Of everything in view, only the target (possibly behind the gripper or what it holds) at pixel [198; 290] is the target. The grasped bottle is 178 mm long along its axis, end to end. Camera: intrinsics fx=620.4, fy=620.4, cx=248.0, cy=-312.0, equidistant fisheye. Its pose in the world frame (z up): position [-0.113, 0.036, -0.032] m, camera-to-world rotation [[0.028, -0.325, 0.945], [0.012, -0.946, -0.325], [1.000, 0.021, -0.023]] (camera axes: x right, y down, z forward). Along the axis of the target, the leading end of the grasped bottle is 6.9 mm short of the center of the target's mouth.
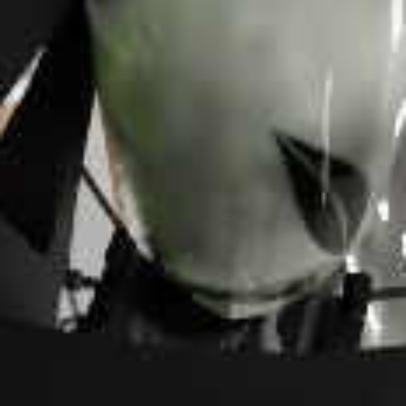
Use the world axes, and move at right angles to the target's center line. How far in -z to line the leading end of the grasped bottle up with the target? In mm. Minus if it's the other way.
+10.4
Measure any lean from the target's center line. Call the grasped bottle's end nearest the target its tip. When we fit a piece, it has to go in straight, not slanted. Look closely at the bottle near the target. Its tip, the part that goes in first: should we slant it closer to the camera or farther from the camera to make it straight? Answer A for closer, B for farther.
A
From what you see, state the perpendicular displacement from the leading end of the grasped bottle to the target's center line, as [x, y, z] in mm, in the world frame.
[-1.3, 0.5, -10.4]
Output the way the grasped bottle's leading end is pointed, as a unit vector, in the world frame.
[-0.17, -0.98, -0.02]
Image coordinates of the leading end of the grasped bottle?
(240, 277)
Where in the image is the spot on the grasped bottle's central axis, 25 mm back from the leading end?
(243, 232)
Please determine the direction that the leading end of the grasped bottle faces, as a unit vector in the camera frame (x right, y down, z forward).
[-0.04, 0.99, 0.16]
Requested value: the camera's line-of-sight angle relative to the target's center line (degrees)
30
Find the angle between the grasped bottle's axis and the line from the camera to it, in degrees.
27
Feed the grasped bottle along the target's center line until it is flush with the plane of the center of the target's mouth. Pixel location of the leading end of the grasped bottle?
(239, 289)
